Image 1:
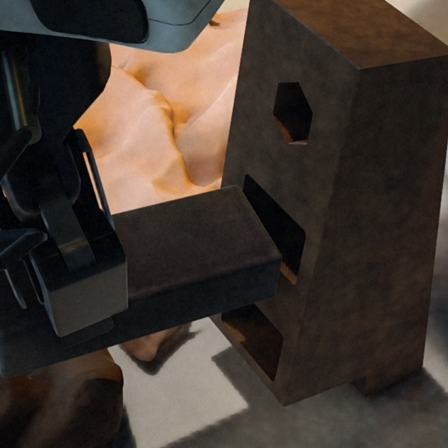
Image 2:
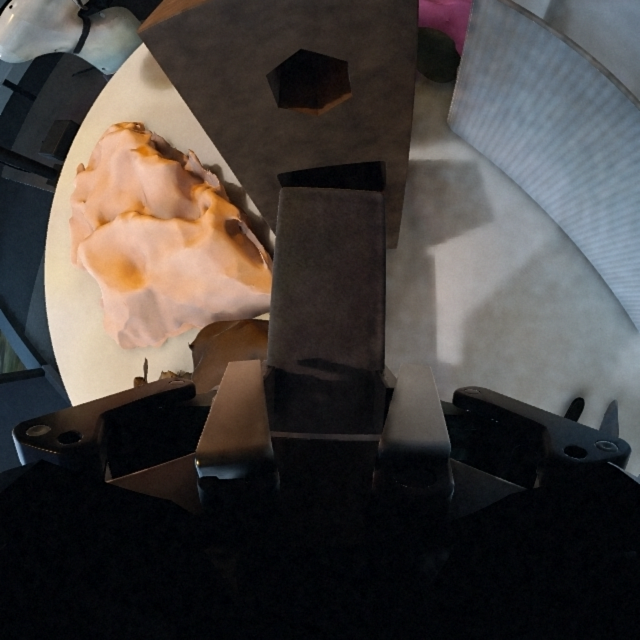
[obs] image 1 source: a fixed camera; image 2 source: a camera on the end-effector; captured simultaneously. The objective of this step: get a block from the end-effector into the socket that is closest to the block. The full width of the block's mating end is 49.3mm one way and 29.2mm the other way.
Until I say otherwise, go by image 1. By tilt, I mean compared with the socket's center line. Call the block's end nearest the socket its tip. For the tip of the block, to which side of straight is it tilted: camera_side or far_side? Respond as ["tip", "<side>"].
["tip", "camera_side"]
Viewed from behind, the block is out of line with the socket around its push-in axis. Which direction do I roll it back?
Counterclockwise
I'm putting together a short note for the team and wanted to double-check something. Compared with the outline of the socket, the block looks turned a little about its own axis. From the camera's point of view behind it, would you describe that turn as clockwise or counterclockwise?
Clockwise
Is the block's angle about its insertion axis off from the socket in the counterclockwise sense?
No.
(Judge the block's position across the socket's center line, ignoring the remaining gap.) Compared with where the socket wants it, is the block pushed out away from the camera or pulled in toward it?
Pushed out
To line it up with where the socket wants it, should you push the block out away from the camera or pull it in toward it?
Pull in
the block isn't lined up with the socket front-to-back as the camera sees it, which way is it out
back, away from the camera
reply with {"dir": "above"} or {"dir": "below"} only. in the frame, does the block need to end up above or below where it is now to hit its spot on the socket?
{"dir": "above"}
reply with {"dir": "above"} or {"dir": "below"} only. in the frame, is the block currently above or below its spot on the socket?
{"dir": "below"}
